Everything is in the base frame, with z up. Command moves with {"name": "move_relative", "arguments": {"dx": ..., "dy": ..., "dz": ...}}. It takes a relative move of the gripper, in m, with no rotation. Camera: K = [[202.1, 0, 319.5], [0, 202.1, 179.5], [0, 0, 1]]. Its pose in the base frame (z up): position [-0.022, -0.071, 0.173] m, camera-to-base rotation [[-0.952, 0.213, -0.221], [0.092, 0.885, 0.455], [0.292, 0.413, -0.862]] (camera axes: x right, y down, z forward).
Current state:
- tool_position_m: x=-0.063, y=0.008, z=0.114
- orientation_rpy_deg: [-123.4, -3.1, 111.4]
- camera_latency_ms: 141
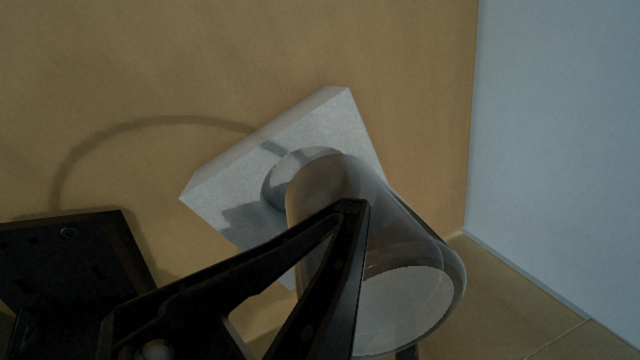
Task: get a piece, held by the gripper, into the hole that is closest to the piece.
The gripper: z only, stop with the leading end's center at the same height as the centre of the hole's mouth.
{"name": "move_relative", "arguments": {"dx": 0.000, "dy": 0.000, "dz": -0.004}}

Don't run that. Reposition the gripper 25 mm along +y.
{"name": "move_relative", "arguments": {"dx": 0.000, "dy": 0.025, "dz": 0.000}}

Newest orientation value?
[-123.4, -3.1, 111.4]
